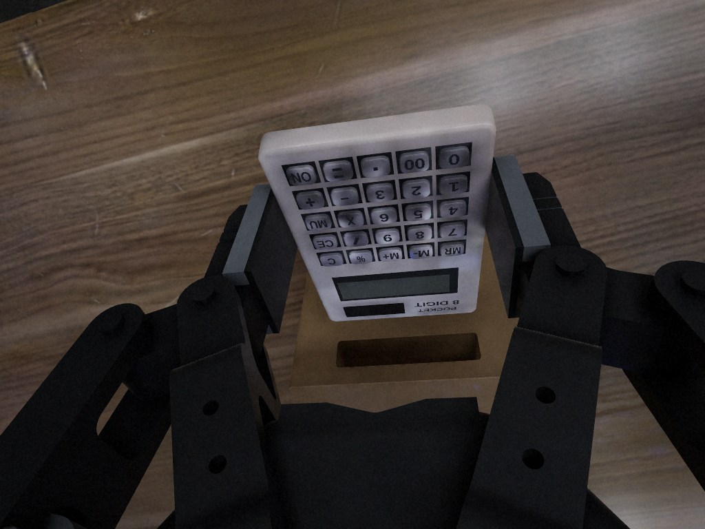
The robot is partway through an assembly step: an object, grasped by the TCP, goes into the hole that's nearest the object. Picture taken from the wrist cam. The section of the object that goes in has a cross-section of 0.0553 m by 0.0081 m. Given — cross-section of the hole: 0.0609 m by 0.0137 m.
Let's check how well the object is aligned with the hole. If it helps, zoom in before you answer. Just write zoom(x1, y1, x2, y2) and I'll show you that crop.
zoom(140, 50, 570, 480)
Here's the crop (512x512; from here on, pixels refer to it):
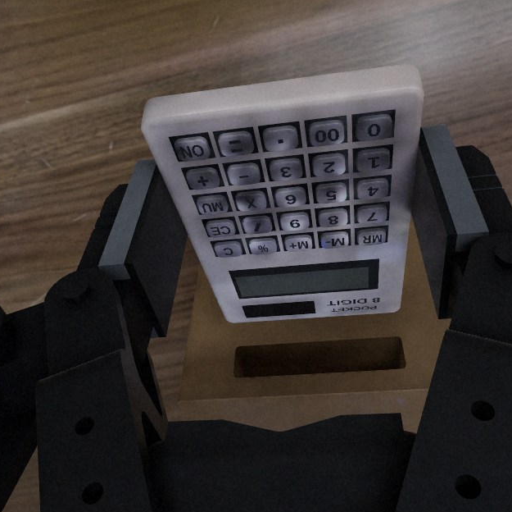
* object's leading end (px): (311, 308)
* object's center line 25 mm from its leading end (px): (303, 266)
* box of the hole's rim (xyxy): [233, 336, 407, 378]
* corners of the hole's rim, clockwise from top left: (235, 346), (400, 336), (407, 368), (233, 378)
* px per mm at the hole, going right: 2.8
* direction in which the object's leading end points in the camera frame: [0.17, 0.56, 0.81]
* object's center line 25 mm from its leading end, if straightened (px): (303, 253)
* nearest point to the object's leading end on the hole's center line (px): (310, 307)
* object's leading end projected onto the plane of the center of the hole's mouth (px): (318, 357)
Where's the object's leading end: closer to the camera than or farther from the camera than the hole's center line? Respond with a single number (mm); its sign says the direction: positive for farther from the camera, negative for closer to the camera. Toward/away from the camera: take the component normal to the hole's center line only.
-0.4
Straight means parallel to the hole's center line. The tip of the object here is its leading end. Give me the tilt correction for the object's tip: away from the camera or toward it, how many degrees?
Toward the camera, 11°
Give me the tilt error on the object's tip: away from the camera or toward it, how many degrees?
Away from the camera, 11°
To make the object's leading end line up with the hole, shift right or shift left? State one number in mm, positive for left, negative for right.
0.3
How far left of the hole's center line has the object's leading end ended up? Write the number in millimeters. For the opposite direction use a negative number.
-0.3
